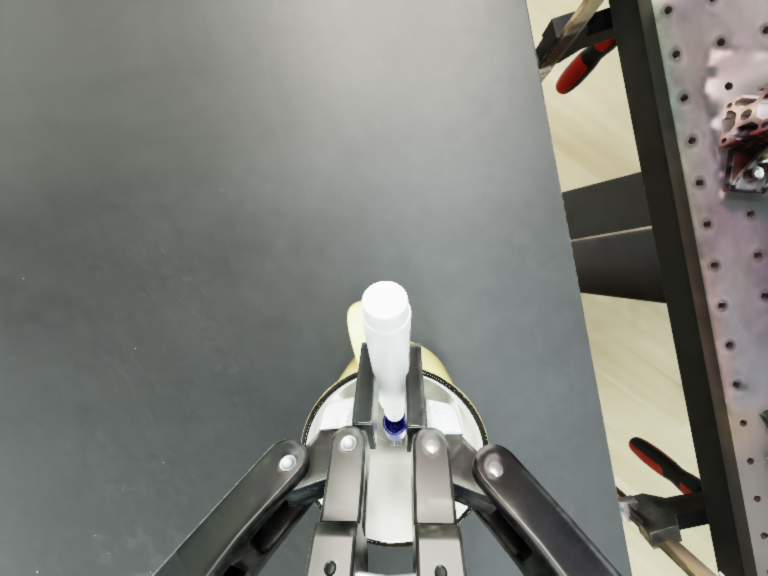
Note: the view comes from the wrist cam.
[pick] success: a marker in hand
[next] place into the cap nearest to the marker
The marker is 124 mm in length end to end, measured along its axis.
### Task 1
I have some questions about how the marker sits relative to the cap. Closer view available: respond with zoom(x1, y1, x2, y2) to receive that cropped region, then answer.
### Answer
zoom(340, 370, 440, 470)
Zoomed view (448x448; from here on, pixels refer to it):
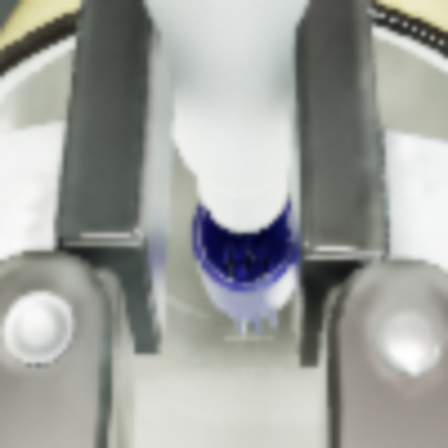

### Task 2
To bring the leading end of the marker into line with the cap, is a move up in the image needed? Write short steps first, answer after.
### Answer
Leading end at (243, 184), cap at (245, 232)
Gap along the axis ≈ 19.0 mm
Pushed straight in, it lands at (247, 218)
Its miss has a component of 14.0 px up in the image
Scale that way ≈ 7.32 px/mm
Offset = 14.0 / 7.32 = 1.9 mm
Final answer: no

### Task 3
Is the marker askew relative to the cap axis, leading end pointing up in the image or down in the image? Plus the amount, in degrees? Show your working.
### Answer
Leading end at (243, 184)
50 mm back along its center line: (233, 67)
If it were straight, that would be at (231, 60)
The difference has a component of 6.6 px down in the image
At about 9.51 px/mm, that's 6.6 / 9.51 = 0.7 mm
Its tail end leans asin(0.7 / 50) = 1° that way, so its leading end points up in the image
Final answer: 1° up
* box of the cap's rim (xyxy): [200, 185, 290, 281]
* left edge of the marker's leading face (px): (199, 185)
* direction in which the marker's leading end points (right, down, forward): [0.05, 0.58, 0.81]
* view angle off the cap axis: 12°
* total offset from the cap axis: 1.9 mm
